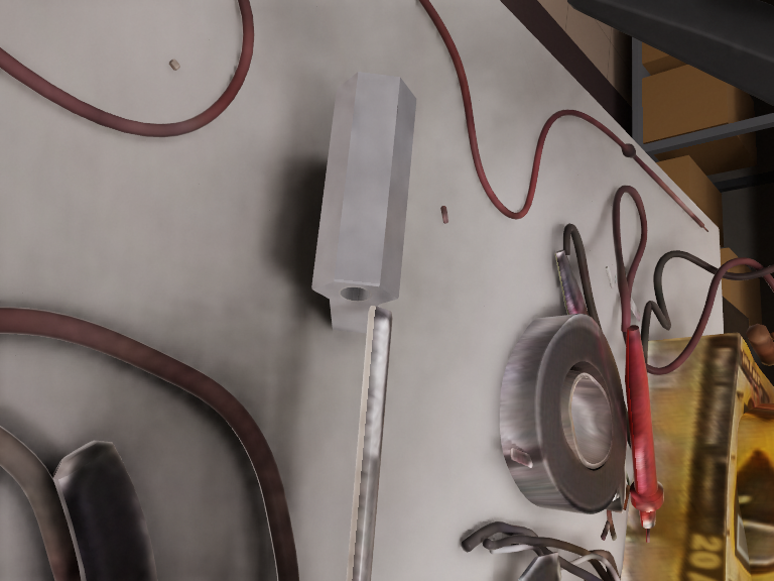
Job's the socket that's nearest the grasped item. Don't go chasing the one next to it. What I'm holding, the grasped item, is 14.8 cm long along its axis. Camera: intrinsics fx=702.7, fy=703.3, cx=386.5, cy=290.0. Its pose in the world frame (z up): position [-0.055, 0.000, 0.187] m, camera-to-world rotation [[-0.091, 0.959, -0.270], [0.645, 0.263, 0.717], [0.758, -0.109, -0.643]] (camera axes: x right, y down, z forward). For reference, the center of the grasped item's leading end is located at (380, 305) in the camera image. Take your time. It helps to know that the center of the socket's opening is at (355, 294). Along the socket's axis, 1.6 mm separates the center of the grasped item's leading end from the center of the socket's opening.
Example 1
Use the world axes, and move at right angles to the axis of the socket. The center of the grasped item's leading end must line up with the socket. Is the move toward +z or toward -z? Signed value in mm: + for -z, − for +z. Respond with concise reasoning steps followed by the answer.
Move to the right ≈ -6.1 mm, along [0.00, 0.69, 0.73]
Move further from the camera ≈ -2.0 mm, along [0.00, 0.73, -0.69]
z: -6.1 × 0.73 + -2.0 × -0.69 = -3.1 mm
Answer: 3.1
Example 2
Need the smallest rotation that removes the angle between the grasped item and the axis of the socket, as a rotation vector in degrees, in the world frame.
[0, -3, -4]
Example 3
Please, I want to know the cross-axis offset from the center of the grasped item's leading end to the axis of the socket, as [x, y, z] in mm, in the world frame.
[0.0, -5.7, -3.1]
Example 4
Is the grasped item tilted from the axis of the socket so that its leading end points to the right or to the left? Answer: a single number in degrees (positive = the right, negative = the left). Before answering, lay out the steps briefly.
Leading end at (380, 305)
50 mm back along its center line: (361, 528)
If it were straight, that would be at (358, 530)
The difference has a component of 3.3 px to the right
At about 4.59 px/mm, that's 3.3 / 4.59 = 0.7 mm
Its rear end leans asin(0.7 / 50) = 1° that way, so its leading end points to the left
Answer: -1
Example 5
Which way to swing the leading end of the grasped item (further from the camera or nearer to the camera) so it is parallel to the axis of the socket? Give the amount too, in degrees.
5° further
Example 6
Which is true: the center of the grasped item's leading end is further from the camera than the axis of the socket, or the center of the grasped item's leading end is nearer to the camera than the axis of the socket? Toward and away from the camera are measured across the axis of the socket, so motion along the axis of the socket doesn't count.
further
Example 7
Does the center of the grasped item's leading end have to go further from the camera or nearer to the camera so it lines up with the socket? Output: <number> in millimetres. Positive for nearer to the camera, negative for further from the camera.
2.0
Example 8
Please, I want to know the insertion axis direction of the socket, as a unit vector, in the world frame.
[-1.00, 0.00, 0.00]
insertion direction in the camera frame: [0.09, -0.96, 0.27]
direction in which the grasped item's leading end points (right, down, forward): [0.08, -0.98, 0.19]
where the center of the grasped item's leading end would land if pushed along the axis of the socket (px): (381, 299)
